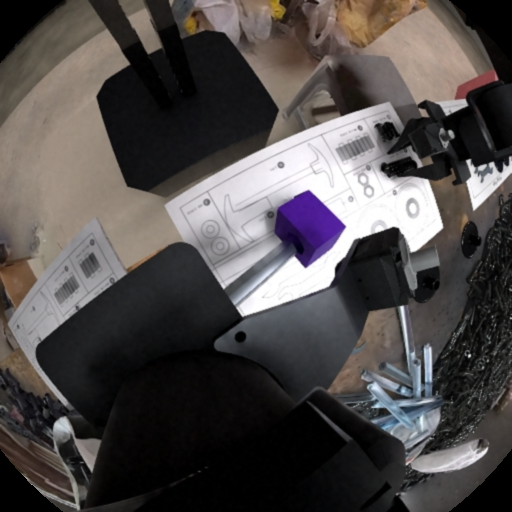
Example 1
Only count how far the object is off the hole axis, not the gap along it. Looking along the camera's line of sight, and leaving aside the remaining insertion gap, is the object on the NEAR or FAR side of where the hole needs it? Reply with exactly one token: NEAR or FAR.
FAR

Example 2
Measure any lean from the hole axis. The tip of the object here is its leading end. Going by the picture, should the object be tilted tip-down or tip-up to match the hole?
tip-down

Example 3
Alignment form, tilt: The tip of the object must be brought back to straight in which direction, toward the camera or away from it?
The tip must be brought back 14.7° toward the camera.
